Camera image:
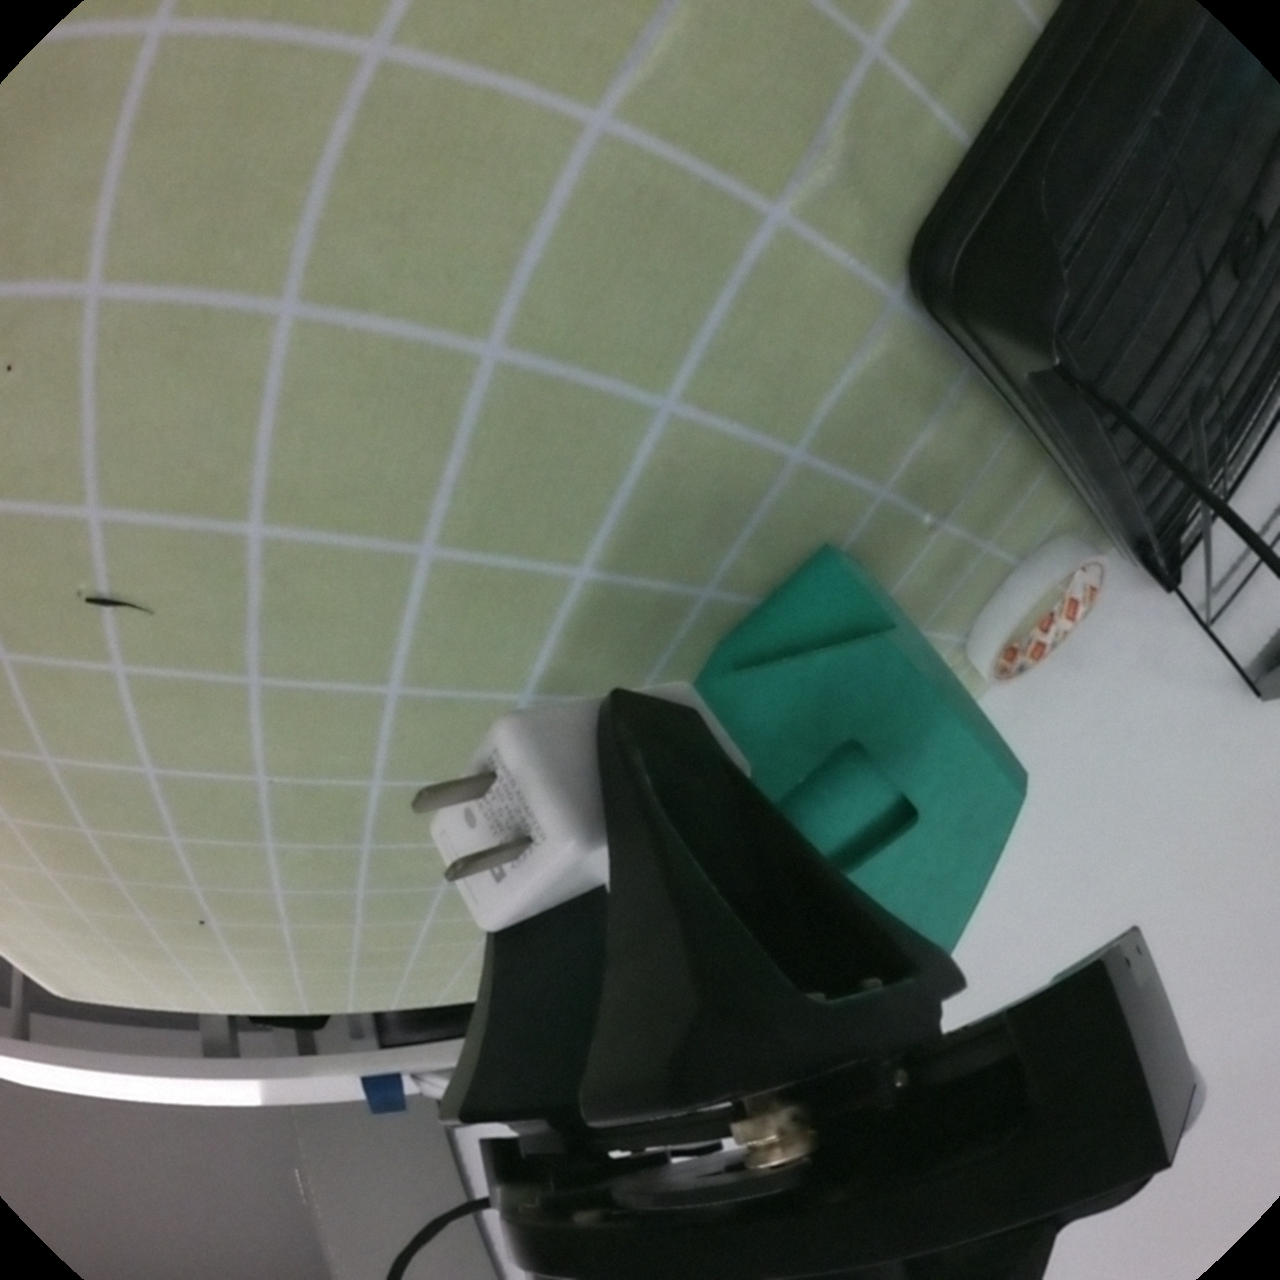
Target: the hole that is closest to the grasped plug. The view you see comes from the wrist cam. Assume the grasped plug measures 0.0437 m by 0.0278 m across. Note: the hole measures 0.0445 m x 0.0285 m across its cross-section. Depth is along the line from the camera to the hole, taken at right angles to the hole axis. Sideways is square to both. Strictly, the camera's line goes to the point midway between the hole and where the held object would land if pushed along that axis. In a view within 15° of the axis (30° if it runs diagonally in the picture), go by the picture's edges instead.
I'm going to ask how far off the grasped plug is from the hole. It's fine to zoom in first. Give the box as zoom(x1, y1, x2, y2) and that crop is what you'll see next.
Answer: zoom(290, 320, 970, 1000)
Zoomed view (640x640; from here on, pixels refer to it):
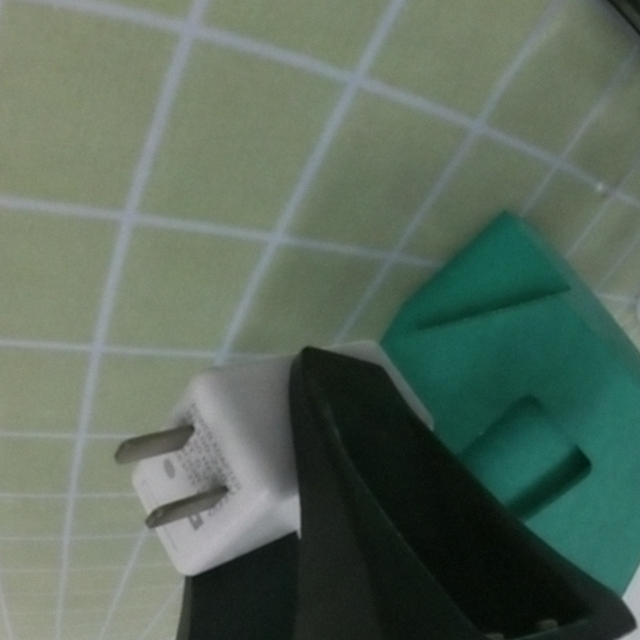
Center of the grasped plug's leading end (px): [357, 428]
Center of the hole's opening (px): [506, 476]
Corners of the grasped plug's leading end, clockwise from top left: [377, 337], [440, 423], [340, 506], [291, 430]
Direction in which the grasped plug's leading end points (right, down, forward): [0.66, -0.05, 0.75]
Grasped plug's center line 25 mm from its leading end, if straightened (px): [293, 458]
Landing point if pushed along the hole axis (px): [411, 402]
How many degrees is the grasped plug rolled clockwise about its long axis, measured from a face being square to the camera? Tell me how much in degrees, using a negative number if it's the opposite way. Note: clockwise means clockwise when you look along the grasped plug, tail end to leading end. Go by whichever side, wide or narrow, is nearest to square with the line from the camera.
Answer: -18
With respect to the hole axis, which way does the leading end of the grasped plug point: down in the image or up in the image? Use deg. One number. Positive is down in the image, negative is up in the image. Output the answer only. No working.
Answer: 4
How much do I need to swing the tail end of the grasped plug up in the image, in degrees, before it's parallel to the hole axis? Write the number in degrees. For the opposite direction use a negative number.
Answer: -4
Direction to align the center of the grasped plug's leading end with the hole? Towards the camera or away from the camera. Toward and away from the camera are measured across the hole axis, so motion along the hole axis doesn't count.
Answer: Towards
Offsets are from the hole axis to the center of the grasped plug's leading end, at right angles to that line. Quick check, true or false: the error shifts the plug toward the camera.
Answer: False
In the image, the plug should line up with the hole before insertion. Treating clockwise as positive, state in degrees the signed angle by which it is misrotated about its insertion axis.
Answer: +2°
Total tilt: 4 degrees
